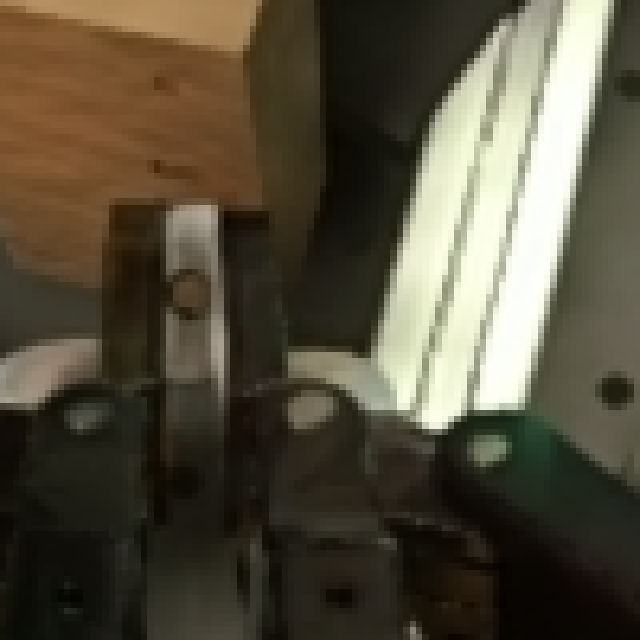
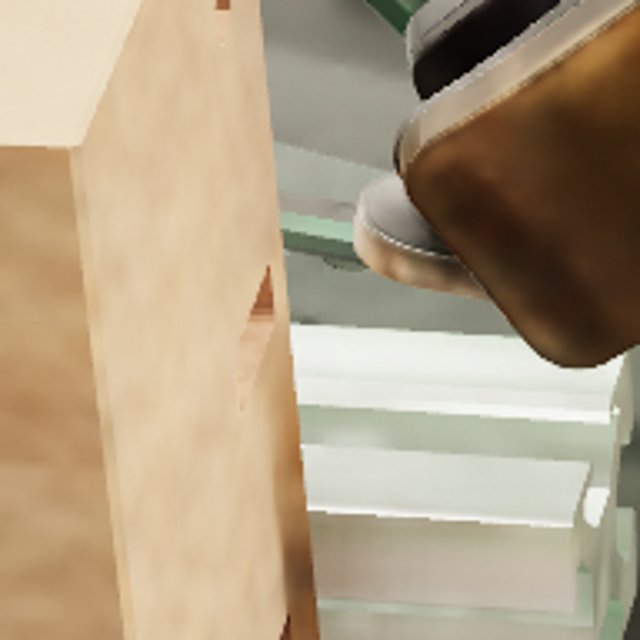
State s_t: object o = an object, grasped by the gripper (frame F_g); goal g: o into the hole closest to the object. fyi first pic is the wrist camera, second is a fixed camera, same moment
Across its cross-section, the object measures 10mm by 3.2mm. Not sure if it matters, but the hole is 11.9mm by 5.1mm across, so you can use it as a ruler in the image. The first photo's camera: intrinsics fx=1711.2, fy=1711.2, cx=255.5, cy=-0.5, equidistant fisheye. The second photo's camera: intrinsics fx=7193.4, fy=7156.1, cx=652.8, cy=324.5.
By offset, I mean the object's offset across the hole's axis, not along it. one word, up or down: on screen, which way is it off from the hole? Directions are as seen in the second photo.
up
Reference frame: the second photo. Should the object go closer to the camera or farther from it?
Farther
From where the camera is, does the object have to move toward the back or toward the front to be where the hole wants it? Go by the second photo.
back
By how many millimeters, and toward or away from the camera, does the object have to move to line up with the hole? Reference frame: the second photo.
2.3 mm away from the camera.
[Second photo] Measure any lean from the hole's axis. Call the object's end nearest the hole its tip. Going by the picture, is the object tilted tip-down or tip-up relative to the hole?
tip-up
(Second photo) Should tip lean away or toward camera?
away
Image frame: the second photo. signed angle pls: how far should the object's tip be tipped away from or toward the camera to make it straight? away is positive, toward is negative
+19.2°
